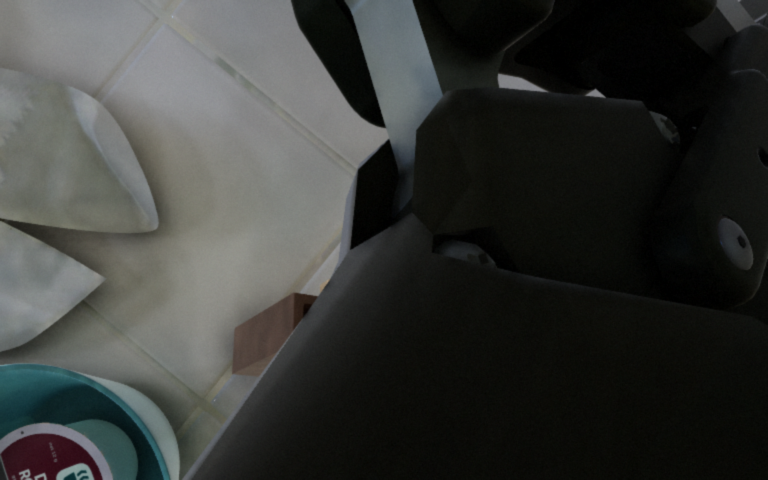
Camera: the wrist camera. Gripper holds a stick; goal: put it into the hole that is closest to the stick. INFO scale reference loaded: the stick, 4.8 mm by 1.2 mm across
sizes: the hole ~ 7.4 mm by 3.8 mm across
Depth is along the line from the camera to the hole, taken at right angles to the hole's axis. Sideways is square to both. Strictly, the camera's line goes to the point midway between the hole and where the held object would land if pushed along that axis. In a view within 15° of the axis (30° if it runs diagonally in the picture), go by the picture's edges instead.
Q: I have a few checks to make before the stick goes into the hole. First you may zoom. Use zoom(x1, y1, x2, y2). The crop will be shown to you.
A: zoom(270, 250, 370, 350)
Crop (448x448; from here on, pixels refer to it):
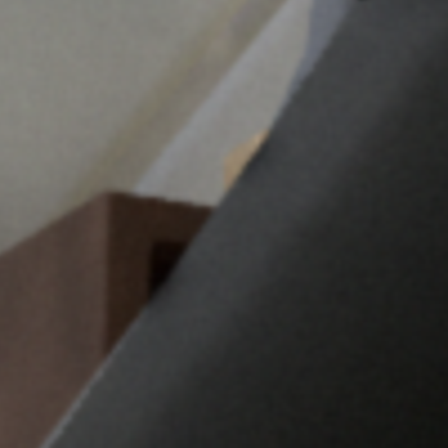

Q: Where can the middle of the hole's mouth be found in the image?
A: [172, 289]

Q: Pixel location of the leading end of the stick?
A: [231, 185]

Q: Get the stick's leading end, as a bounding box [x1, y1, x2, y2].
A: [221, 155, 241, 216]

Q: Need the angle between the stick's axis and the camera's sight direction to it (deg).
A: 39

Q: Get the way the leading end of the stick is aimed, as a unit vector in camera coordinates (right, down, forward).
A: [-0.61, 0.36, 0.71]

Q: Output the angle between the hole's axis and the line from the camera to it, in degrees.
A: 30

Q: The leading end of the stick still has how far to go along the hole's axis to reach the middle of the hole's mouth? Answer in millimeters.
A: 7 mm

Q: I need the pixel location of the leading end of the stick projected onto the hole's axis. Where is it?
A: [214, 267]

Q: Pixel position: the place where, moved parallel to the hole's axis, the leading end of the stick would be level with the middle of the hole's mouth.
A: [189, 209]

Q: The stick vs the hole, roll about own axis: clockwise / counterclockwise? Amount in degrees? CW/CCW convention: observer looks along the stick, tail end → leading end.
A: 5° counterclockwise

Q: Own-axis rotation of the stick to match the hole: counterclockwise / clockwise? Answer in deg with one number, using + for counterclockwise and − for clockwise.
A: -5

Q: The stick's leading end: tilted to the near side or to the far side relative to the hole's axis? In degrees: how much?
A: Can't tell exactly from this view: somewhere between 32° to the near side and 1° to the far side. I'd look again from closer, or from another side.

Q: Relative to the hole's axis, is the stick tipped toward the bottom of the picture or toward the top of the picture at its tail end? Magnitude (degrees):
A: Unclear from this view: somewhere between 5° up and 28° down. A closer look or another angle would help.

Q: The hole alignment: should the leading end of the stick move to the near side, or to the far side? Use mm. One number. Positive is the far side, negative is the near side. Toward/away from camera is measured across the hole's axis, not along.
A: -5

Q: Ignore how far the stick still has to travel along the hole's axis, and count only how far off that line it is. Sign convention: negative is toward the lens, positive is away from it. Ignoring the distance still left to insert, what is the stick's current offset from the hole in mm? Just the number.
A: 5

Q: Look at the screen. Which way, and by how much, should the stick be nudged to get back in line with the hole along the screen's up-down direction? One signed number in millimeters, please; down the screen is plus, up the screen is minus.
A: +5 mm

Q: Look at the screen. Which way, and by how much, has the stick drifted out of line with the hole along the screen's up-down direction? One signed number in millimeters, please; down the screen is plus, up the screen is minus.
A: -5 mm
